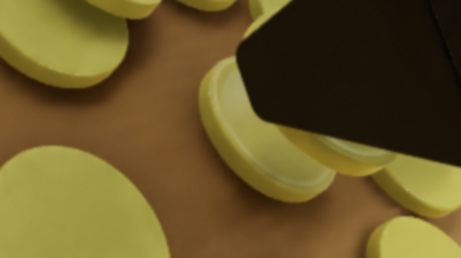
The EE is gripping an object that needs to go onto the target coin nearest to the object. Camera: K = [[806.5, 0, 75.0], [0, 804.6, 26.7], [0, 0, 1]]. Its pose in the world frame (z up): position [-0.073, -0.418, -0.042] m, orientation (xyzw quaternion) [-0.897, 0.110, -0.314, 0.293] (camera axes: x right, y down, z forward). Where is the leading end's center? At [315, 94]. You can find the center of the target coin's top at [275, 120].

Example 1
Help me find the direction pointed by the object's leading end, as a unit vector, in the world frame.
[0.00, -0.01, -1.00]

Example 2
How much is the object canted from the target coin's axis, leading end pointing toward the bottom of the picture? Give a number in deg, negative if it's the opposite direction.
0

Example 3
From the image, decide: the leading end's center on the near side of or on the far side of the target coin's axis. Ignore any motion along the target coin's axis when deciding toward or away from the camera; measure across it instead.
near side

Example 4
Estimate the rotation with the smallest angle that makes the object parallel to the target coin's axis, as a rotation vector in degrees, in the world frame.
[0, 0, 0]

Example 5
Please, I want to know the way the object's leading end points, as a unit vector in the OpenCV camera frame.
[-0.49, 0.60, 0.63]

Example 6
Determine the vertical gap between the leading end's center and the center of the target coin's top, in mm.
16.5 mm

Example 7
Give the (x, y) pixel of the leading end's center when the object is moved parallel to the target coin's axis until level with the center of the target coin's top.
[246, 148]
